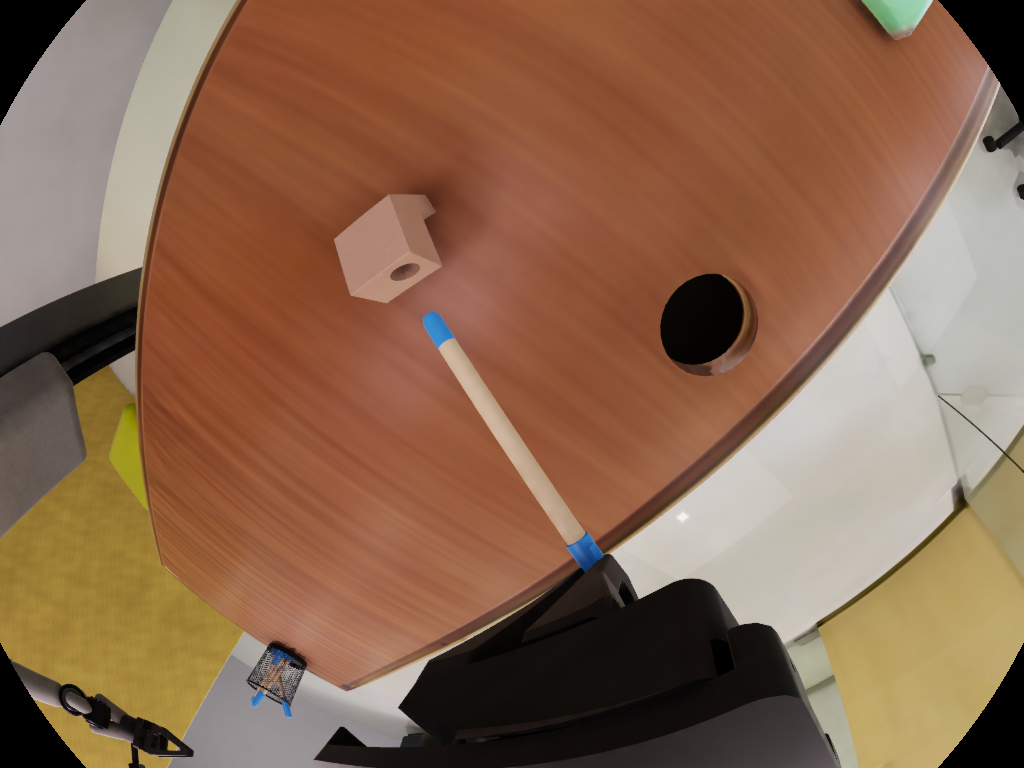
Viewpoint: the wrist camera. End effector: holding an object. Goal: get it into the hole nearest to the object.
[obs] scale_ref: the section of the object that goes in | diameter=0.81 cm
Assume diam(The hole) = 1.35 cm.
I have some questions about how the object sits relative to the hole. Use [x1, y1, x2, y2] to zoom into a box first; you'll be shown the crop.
[350, 230, 550, 430]
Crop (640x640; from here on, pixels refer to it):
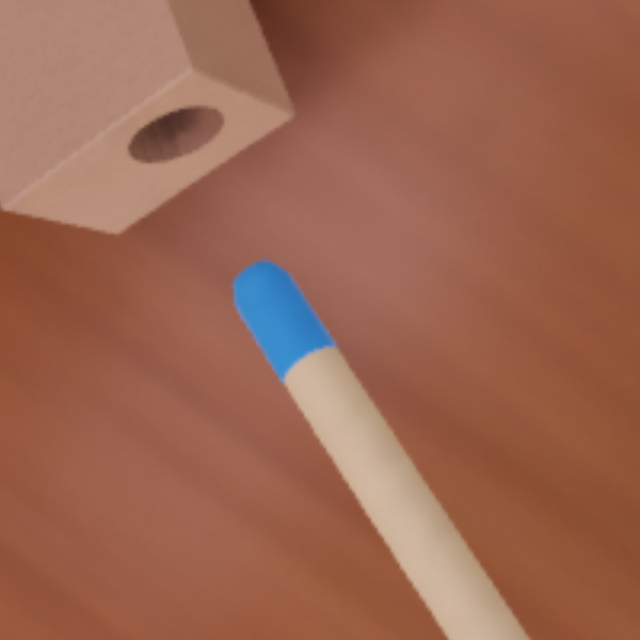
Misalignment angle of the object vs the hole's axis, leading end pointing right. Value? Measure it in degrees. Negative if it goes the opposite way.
-9.7
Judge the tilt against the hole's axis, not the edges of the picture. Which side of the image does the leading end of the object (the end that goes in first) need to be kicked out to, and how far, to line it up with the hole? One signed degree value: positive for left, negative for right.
-9.7°
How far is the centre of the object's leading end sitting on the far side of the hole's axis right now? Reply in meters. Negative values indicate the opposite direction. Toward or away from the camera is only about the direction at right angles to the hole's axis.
-0.0008
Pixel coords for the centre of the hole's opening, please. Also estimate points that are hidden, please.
(176, 135)
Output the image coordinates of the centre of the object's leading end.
(253, 275)
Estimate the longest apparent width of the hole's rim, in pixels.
101 px
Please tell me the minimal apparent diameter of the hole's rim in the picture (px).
46 px
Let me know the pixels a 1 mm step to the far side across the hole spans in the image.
3.4
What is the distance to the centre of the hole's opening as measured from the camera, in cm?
17.0 cm
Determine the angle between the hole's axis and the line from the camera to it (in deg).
62.9°
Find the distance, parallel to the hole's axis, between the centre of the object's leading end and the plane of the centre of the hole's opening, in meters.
0.0229 m
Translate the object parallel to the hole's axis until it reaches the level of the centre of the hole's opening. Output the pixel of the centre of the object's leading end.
(194, 125)
